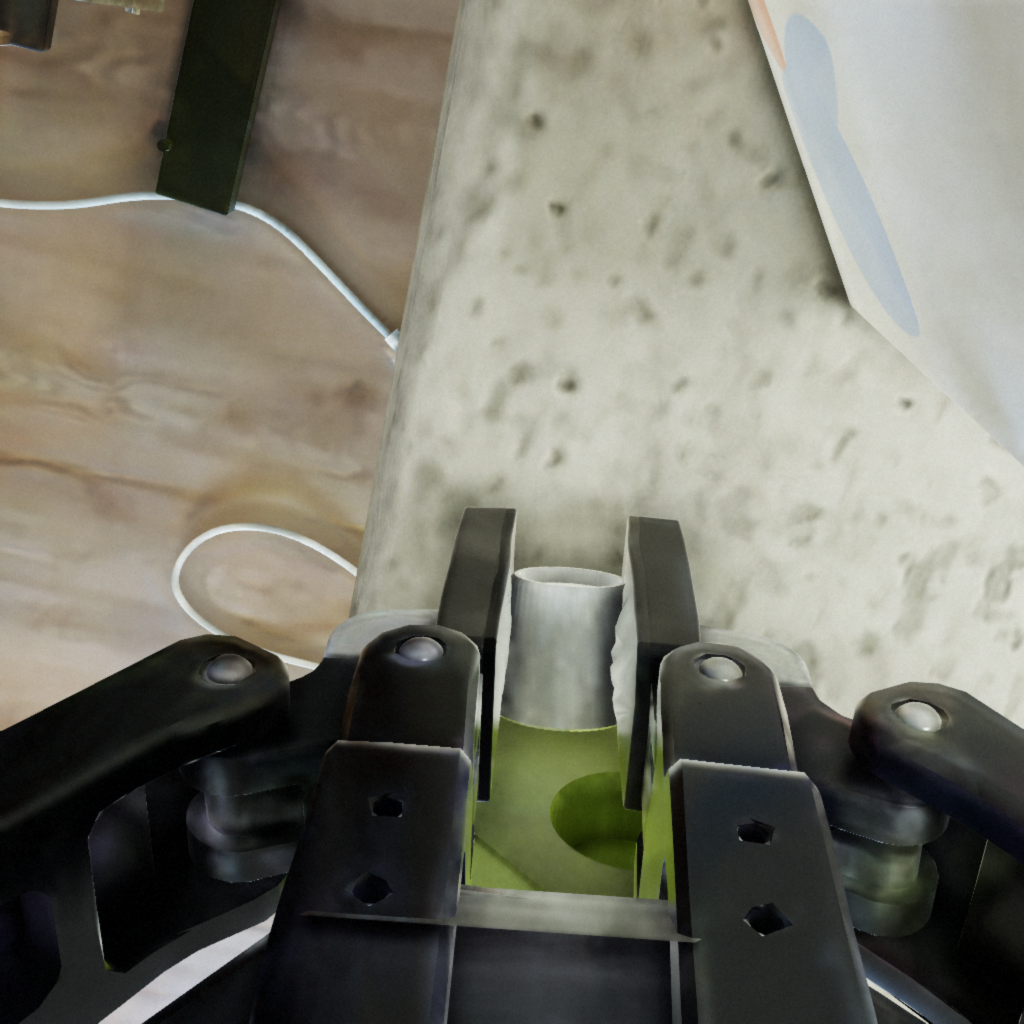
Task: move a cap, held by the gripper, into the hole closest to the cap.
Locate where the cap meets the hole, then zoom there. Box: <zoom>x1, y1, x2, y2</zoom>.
<zoom>360, 380, 840, 860</zoom>
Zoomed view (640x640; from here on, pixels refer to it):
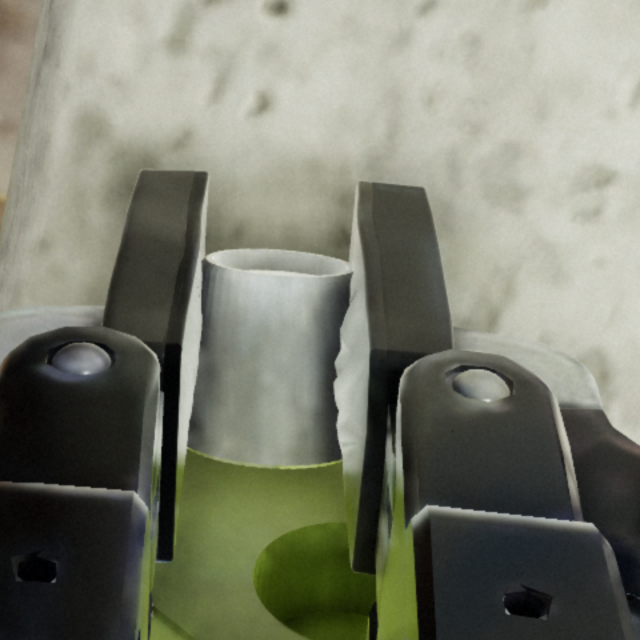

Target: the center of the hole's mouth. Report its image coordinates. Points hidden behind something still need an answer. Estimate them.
(361, 584)

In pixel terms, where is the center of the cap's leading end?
(266, 443)

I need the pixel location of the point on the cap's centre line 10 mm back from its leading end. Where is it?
(272, 343)

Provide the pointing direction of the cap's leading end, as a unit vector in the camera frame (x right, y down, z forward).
[-0.06, 0.99, 0.12]

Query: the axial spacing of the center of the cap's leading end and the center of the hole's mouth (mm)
7.9 mm

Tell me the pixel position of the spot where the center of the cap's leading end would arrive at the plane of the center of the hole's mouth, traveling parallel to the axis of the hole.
(259, 511)

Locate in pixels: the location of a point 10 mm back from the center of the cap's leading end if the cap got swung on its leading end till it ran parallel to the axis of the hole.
(275, 352)

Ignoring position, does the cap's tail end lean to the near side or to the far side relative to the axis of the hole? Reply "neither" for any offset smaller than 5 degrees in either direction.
far side

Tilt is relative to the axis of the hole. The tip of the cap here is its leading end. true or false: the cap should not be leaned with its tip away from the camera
false

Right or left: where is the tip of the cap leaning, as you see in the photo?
right

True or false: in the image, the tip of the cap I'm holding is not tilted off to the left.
True

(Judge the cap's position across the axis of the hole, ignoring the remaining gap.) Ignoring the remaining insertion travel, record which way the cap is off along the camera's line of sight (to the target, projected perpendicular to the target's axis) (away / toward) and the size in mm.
Away, 9.7 mm

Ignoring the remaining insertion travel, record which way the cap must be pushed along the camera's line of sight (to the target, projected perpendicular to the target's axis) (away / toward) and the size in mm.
Toward, 9.7 mm
